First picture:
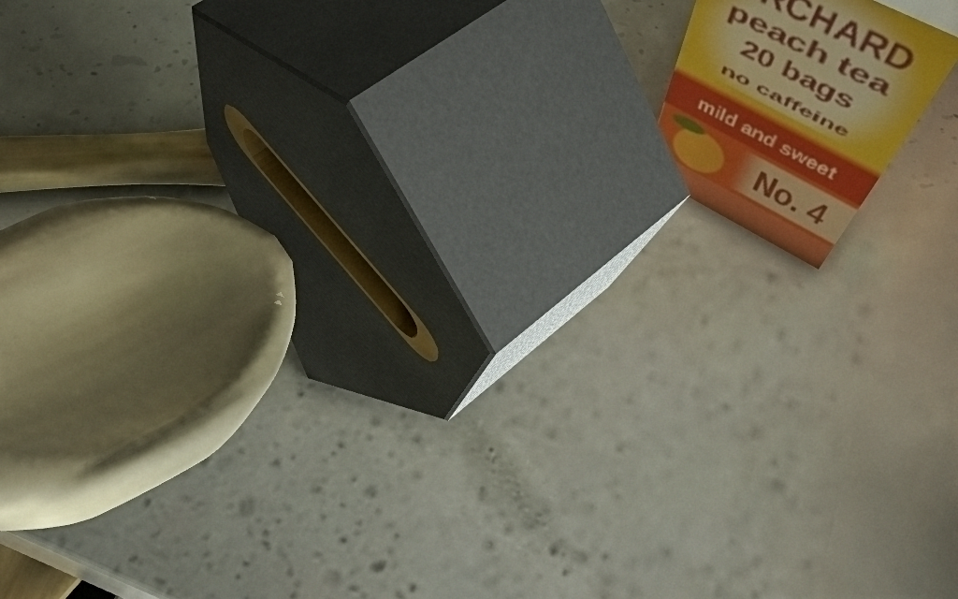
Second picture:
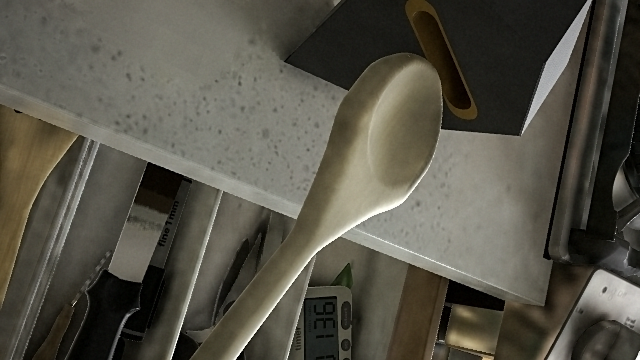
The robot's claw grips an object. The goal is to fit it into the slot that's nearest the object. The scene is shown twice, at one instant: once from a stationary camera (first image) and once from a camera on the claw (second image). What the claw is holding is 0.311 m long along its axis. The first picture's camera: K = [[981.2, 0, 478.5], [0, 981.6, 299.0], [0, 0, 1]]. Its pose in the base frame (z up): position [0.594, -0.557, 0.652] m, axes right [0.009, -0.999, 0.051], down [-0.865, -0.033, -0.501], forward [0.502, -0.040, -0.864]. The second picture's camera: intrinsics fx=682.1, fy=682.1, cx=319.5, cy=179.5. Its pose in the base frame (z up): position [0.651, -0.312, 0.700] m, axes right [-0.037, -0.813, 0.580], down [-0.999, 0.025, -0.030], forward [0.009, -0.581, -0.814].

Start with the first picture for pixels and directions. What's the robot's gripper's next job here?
Swing the object's back end 7° toward the bottom of the picture and 5° to the far side, pivoting on its leading end. Shift the object 1.9 mm toward the bottom of the picture and 1.2 mm to the far side. Then guide it straight in.
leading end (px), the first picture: (283, 251)
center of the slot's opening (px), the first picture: (328, 232)
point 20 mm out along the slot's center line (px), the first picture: (247, 289)
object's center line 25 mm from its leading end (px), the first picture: (168, 310)
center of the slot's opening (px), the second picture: (442, 62)
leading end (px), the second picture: (433, 74)
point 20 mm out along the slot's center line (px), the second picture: (420, 92)
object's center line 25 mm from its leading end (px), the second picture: (407, 108)
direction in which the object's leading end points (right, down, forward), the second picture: [0.52, -0.65, 0.56]
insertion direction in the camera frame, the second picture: [0.56, -0.71, 0.43]
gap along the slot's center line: 10.1 mm
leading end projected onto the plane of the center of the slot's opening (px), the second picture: (444, 60)
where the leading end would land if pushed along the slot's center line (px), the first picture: (324, 224)
